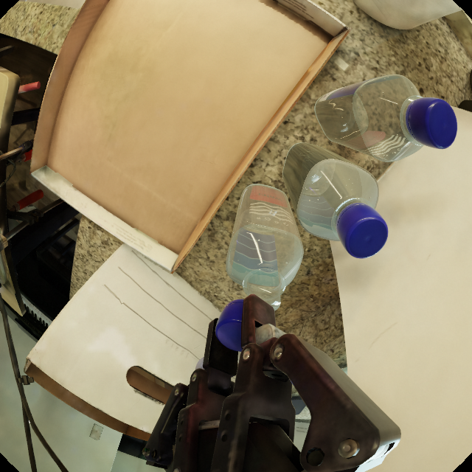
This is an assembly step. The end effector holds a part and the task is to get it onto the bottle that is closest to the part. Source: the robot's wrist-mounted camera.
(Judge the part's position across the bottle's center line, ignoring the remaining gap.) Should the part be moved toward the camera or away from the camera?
toward the camera
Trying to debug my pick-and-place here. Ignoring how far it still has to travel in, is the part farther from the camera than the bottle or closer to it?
Farther
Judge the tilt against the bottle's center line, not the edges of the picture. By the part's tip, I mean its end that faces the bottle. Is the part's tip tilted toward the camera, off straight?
No.
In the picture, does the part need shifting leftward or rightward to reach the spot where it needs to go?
It needs shifting rightward.
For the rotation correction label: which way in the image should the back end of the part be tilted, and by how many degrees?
Right, 7.1°
